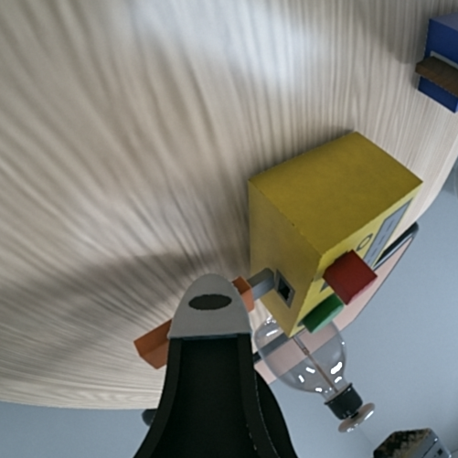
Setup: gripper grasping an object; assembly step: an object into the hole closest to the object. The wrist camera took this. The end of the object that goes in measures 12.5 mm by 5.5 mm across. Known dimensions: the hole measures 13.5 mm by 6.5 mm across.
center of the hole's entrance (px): (283, 289)
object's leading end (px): (272, 276)
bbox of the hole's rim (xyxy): [278, 277, 289, 301]
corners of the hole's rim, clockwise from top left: (280, 277), (289, 289), (286, 301), (278, 290)
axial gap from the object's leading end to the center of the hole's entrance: 0.33 cm
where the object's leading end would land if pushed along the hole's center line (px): (277, 273)
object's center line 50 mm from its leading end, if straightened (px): (182, 330)
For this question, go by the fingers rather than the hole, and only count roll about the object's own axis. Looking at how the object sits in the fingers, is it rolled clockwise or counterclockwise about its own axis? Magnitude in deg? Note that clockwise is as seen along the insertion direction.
counterclockwise, 10.1°
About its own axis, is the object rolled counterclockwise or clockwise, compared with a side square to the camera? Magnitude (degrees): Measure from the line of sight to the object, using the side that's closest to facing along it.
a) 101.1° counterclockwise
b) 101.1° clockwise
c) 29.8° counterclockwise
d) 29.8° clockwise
c
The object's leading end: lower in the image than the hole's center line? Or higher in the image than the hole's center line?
higher
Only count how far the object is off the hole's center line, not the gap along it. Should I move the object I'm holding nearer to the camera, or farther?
I should move it farther.
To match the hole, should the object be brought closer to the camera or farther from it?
Farther
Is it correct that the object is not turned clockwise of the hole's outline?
Yes
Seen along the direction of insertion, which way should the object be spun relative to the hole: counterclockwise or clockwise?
It should be spun clockwise.
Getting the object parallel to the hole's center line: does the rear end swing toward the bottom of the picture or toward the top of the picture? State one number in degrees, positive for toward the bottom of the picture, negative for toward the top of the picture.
-1.5
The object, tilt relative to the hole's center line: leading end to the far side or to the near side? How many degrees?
far side, 1.0°
